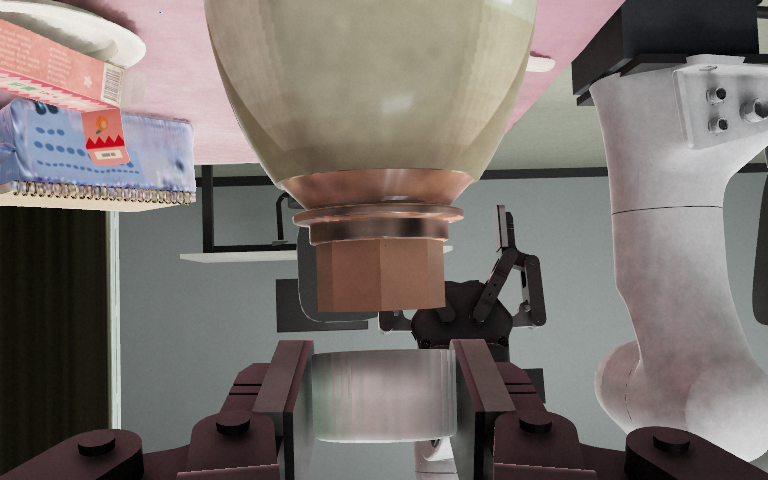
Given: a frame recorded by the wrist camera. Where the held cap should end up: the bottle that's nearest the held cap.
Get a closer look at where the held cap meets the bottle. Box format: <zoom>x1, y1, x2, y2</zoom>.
<zoom>300, 210, 570, 480</zoom>
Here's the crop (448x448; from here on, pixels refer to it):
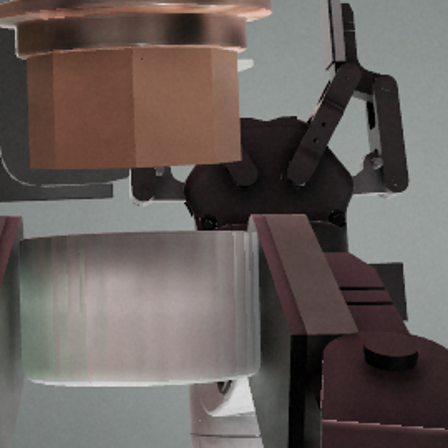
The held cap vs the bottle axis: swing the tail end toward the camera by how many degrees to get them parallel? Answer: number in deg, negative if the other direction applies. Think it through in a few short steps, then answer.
Leading end at x=139, y=236
10 mm back along its center line: x=141, y=322
If it were straight, that would be at x=141, y=321
The difference has a component of 1.7 px toward the camera
At about 1.3 px/mm, that's 1.7 / 1.3 = 1.3 mm
Its tail end leans asin(1.3 / 10) = 7° that way, so its leading end points away from the camera
Final answer: -7
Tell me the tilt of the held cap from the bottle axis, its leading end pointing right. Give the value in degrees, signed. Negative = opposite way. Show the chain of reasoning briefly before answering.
Leading end at x=139, y=236
10 mm back along its center line: x=141, y=322
If it were straight, that would be at x=141, y=321
The difference has a component of 0.5 px left
At about 8.43 px/mm, that's 0.5 / 8.43 = 0.1 mm
Its tail end leans asin(0.1 / 10) = 1° that way, so its leading end points right
Final answer: 1
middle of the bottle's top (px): x=136, y=164
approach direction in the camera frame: [-0.03, -1.00, 0.06]
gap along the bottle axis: 8.9 mm
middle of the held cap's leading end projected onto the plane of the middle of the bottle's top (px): x=136, y=162
